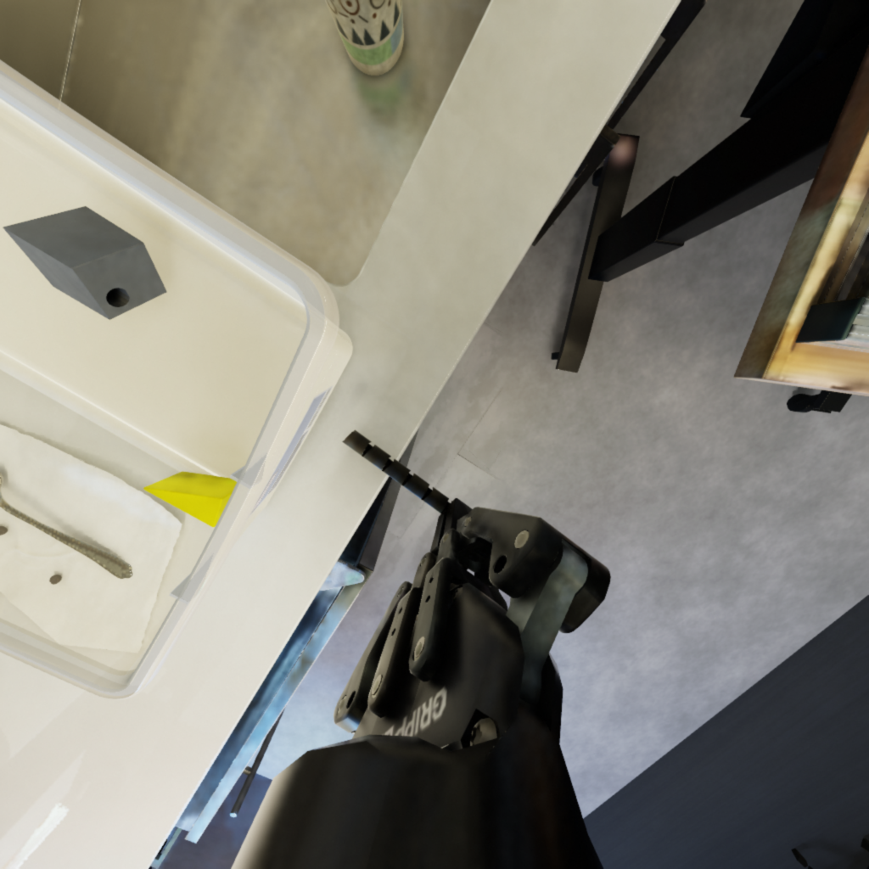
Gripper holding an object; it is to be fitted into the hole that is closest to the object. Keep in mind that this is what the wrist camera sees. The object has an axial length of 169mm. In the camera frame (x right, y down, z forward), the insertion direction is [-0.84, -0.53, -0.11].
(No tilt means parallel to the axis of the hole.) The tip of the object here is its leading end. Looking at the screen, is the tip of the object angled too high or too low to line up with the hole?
Too high
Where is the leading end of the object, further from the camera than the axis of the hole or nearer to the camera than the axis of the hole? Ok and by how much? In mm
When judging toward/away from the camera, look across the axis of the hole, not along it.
Nearer, 0.4 mm
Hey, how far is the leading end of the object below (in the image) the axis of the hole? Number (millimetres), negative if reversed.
-0.2
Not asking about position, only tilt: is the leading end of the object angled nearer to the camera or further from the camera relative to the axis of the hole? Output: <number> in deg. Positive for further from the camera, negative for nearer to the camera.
1.3
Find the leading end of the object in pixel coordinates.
(347, 435)
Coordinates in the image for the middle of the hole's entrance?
(118, 297)
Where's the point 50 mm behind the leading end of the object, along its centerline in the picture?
(412, 481)
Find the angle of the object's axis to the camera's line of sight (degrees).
80.6 degrees
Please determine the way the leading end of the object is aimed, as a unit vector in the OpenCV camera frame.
[-0.80, -0.60, -0.07]
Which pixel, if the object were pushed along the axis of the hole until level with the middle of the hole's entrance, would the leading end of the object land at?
(118, 297)
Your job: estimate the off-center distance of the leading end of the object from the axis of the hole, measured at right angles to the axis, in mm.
0.5 mm
